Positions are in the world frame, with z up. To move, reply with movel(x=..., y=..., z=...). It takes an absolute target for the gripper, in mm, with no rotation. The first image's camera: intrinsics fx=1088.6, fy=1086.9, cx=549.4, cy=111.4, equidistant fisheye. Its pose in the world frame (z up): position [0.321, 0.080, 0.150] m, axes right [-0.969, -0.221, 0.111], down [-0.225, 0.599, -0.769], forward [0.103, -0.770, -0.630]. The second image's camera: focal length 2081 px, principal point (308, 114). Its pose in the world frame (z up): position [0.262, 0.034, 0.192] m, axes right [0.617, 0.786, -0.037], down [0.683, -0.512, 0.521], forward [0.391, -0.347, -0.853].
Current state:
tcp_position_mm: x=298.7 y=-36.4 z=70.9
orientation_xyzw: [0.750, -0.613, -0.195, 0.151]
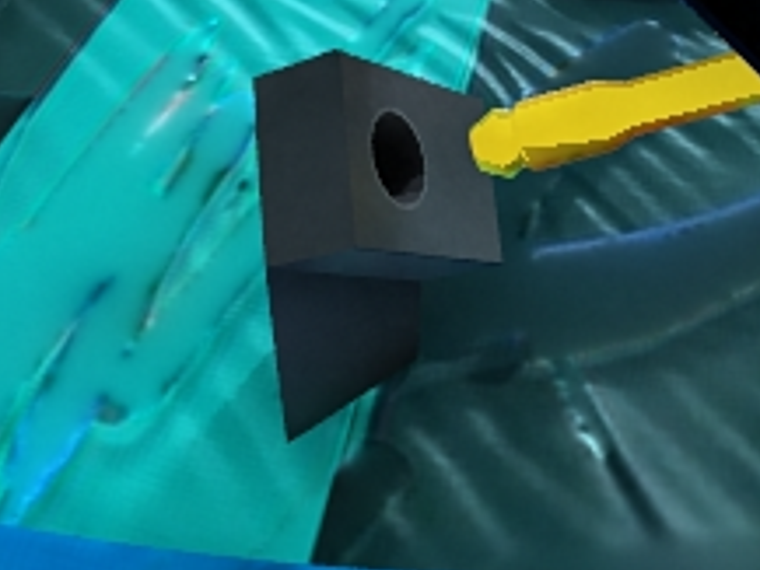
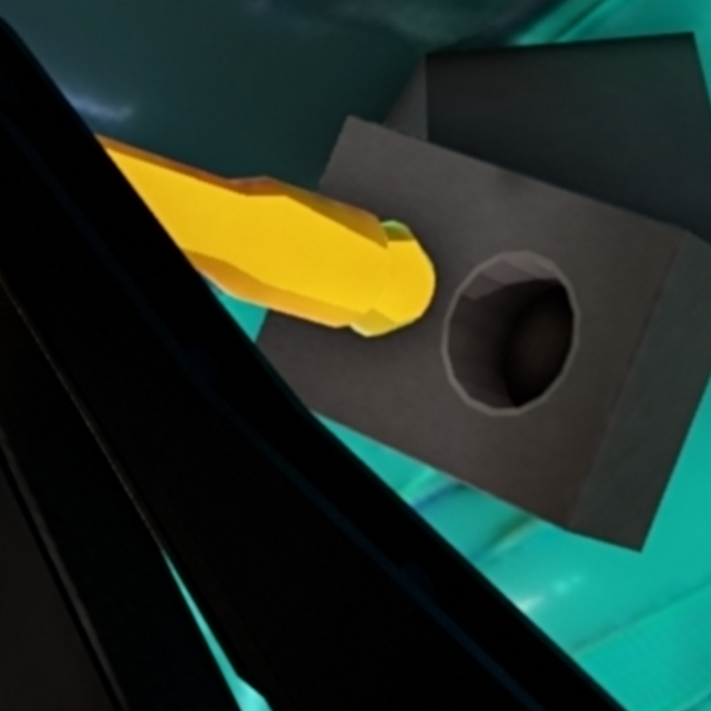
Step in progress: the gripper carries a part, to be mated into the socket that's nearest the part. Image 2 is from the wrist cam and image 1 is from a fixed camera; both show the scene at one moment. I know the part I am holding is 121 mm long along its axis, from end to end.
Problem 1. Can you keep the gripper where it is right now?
movel(x=298.7, y=-36.4, z=70.9)

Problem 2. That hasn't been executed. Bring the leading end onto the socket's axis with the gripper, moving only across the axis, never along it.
movel(x=300.7, y=-33.5, z=73.9)
